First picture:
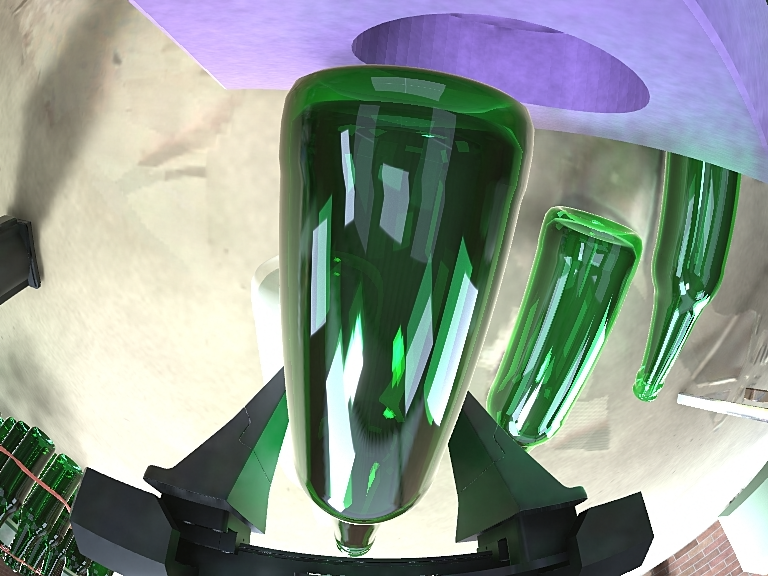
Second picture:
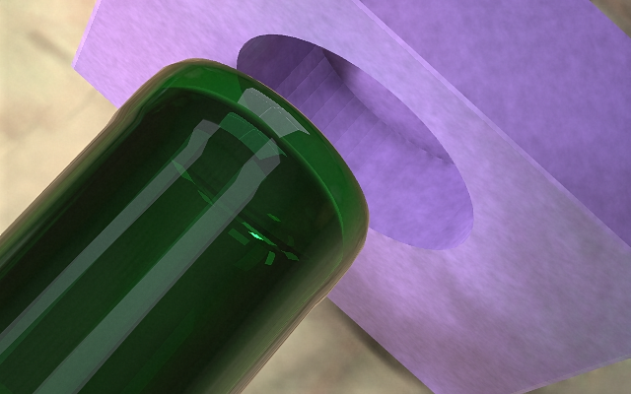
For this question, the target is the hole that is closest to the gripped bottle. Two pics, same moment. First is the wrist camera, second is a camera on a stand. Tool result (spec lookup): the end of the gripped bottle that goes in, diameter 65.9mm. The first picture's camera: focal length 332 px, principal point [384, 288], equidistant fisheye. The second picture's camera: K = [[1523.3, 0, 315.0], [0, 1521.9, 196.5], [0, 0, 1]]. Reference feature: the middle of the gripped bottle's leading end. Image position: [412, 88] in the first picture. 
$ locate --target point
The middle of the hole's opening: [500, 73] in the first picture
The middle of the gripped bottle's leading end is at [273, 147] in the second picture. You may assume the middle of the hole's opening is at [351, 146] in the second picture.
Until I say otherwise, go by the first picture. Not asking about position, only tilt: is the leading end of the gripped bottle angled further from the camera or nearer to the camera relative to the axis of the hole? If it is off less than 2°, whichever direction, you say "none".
none
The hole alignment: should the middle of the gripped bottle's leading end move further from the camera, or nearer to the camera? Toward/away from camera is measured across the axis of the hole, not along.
Nearer
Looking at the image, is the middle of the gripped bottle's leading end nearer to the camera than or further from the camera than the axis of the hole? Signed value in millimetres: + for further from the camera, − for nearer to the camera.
10.5
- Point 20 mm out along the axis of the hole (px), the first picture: [489, 153]
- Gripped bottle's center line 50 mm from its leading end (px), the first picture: [390, 262]
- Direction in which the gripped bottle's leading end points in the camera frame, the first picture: [0.11, -0.90, -0.43]
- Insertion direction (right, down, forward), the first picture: [0.11, -0.90, -0.42]
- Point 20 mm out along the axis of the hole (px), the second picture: [298, 206]
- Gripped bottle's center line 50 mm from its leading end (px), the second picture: [138, 296]
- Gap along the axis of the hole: 5.3 mm
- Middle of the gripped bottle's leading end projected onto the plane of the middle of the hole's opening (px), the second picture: [286, 132]
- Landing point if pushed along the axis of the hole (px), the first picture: [415, 70]
